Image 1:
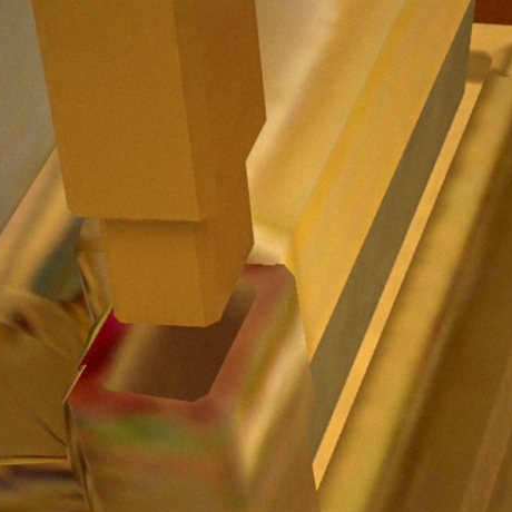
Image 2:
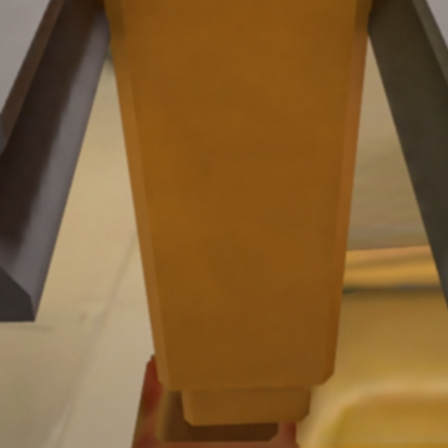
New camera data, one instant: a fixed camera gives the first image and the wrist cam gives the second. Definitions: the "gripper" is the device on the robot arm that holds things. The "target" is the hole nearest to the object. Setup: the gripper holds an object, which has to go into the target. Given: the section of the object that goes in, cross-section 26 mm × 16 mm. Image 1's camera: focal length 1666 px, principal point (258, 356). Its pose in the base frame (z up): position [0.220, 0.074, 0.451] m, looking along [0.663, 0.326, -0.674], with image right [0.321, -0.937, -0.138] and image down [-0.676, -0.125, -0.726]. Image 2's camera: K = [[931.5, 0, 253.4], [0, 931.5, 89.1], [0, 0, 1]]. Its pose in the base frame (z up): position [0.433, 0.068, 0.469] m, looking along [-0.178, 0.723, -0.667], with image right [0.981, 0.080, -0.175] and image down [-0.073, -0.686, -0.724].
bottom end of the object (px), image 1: (186, 278)
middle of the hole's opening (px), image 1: (181, 334)
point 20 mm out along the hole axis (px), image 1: (158, 230)
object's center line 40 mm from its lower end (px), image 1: (153, 30)
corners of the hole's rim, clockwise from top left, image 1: (161, 269), (264, 281), (203, 404), (95, 389)
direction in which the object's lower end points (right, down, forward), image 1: [0.09, 0.83, 0.55]
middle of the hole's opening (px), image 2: (218, 404)
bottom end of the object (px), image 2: (246, 388)
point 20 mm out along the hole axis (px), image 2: (198, 355)
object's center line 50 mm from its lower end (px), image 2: (243, 241)
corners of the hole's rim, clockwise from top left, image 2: (164, 369), (283, 367), (278, 442), (151, 443)
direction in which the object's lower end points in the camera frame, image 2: [0.00, 0.73, 0.68]
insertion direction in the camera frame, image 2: [0.17, 0.72, 0.67]
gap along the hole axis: 5.0 mm
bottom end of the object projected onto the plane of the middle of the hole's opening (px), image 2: (250, 399)
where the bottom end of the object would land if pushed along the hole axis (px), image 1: (191, 303)
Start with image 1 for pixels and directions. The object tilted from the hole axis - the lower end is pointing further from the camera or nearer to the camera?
nearer
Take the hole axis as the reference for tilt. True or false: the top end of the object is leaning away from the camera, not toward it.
True
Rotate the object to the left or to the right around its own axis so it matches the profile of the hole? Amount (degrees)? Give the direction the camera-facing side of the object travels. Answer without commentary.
left, 7 deg
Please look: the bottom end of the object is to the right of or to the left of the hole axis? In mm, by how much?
right, 2.5 mm
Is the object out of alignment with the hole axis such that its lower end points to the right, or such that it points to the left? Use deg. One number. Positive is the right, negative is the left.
-4
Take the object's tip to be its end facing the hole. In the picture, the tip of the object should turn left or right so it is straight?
right
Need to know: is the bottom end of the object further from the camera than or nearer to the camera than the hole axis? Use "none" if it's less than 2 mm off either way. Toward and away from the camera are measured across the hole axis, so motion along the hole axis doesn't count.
further
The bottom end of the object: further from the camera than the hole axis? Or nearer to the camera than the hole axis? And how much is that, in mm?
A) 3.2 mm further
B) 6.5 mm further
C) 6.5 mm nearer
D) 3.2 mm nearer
B
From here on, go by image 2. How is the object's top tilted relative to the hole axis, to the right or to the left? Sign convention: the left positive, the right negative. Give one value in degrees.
-9
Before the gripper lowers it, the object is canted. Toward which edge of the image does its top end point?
Right
